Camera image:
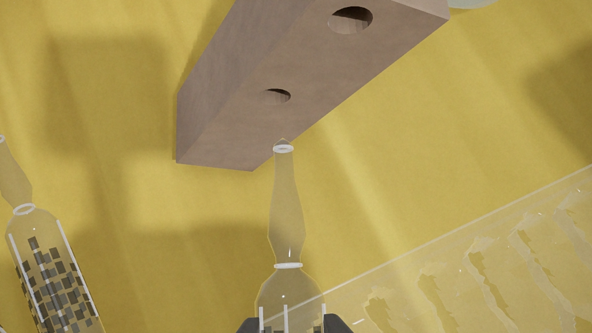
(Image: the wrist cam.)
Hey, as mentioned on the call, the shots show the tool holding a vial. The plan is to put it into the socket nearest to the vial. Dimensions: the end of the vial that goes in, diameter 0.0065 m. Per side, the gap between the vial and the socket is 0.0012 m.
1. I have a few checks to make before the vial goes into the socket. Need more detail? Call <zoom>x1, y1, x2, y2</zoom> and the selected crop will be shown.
<zoom>180, 40, 410, 270</zoom>
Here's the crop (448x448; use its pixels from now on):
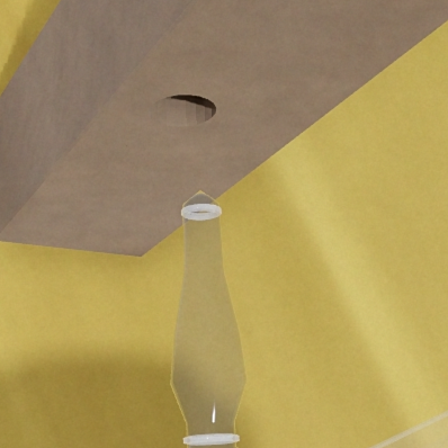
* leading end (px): (200, 190)
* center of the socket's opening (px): (182, 111)
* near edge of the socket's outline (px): (181, 94)
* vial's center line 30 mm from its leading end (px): (210, 422)
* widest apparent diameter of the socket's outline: 67 px
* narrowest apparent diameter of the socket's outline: 32 px
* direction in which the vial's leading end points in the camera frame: [-0.05, -0.96, 0.26]
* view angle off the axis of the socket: 62°
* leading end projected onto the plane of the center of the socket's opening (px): (196, 123)
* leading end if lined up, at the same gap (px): (186, 179)
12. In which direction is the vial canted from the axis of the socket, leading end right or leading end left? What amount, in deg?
right, 1°
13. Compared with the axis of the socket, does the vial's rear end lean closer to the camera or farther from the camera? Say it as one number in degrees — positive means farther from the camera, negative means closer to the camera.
4
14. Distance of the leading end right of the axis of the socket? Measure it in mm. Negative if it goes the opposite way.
1.7
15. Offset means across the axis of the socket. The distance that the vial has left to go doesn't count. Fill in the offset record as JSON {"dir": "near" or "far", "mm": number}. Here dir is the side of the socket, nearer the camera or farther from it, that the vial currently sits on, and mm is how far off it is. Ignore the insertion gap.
{"dir": "far", "mm": 3.6}
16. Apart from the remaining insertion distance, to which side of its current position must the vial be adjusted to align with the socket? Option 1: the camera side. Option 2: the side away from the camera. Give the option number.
1
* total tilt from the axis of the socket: 4°
